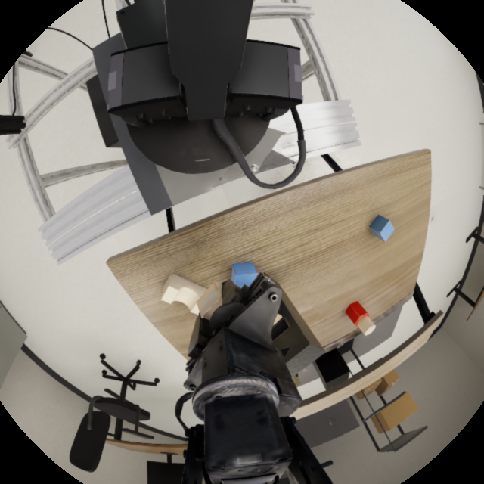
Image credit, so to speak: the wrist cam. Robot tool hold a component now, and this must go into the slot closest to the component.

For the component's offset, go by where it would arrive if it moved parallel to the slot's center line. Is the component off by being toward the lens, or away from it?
Away from the lens, 3.9 mm.
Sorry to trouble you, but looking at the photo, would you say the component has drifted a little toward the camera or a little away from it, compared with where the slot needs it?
away
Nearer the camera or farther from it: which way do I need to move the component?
Nearer the camera.
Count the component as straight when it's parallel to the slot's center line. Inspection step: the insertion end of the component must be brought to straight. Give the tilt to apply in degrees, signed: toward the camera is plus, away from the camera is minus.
4.7°
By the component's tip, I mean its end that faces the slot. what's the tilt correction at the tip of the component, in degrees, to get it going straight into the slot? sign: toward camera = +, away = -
+4.7°
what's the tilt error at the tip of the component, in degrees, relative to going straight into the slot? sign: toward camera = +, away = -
-4.7°
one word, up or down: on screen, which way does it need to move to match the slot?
down
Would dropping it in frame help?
Yes
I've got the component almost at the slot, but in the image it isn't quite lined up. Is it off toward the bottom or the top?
top
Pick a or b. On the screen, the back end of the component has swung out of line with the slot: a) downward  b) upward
a
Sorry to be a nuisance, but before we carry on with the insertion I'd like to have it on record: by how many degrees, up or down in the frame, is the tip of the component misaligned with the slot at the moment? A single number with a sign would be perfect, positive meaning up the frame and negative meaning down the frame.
+7.1°
